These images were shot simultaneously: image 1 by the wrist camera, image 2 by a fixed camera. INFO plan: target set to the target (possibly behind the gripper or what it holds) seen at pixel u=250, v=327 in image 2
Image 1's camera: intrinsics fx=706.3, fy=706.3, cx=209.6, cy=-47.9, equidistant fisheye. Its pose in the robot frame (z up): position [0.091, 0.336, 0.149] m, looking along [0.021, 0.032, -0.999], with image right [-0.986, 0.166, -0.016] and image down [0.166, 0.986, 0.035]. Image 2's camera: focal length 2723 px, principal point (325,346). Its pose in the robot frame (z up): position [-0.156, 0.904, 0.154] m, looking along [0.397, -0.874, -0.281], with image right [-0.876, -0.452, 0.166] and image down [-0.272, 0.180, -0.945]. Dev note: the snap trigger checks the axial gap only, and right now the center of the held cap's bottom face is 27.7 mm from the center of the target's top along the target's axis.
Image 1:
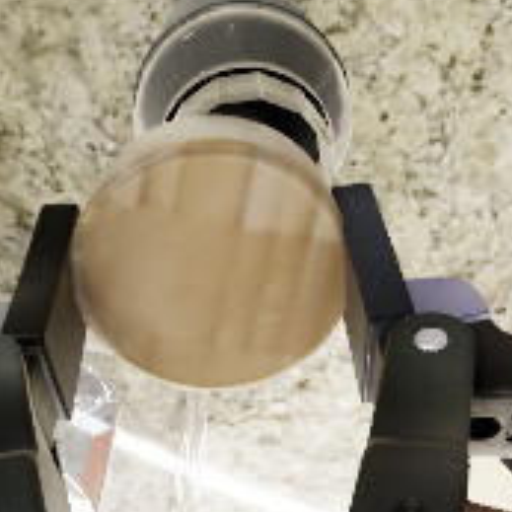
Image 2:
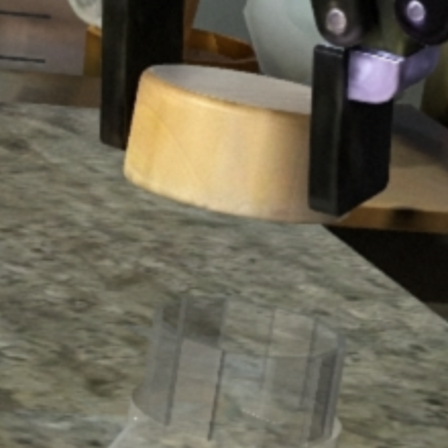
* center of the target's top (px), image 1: (250,177)
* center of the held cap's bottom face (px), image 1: (213,231)
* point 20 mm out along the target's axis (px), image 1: (253,210)
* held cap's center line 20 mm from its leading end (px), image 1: (211,272)
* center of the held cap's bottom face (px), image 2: (236,194)
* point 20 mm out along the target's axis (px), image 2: (265,238)
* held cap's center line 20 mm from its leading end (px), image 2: (253,104)
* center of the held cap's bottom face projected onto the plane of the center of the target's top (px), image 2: (216,316)
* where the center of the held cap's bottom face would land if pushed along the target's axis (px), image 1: (214,184)
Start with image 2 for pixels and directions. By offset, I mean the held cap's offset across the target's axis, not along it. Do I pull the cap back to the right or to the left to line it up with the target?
right
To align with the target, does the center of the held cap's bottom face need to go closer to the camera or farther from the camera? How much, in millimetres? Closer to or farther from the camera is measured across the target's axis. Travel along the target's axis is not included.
closer, 4 mm
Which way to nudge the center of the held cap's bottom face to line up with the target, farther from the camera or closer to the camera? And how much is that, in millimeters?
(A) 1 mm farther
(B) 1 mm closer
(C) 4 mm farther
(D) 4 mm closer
D
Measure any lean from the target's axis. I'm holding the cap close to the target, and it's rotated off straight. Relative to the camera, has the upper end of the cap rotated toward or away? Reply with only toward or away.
away
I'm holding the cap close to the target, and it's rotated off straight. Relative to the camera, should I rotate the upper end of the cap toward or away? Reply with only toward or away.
toward
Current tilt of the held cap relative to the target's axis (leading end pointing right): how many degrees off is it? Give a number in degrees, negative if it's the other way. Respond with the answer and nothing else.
-2
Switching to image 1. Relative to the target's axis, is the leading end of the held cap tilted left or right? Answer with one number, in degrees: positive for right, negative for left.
0
